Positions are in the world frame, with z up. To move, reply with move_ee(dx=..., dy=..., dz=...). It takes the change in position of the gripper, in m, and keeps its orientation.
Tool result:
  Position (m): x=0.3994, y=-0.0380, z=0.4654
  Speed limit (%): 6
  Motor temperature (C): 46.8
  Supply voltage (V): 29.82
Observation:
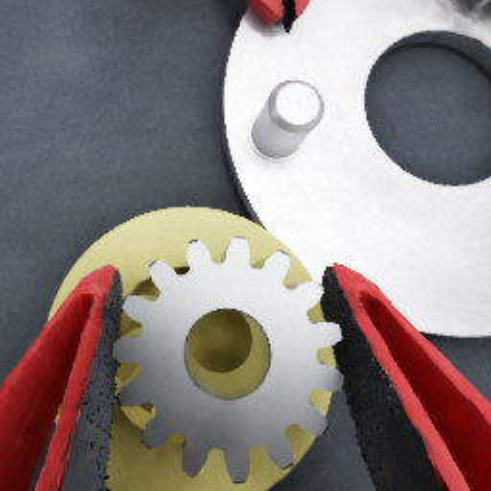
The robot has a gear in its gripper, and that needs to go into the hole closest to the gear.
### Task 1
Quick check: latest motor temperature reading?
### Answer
46.8 C
